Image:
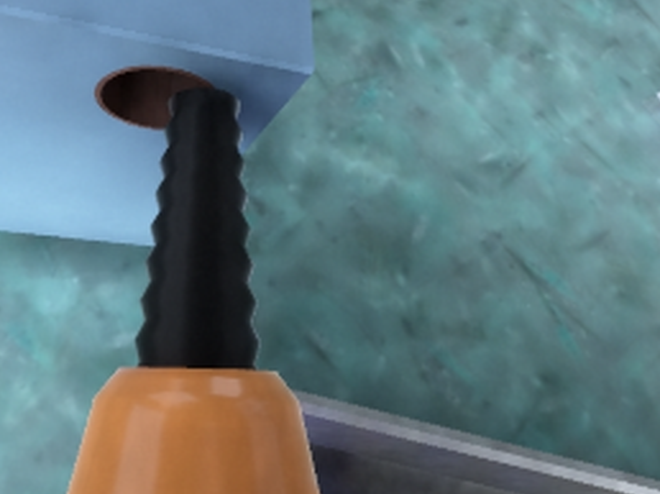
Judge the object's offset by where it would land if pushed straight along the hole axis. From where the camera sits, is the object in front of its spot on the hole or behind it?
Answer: in front
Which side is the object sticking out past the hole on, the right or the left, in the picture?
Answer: right
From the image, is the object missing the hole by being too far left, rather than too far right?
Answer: No
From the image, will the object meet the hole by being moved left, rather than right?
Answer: Yes
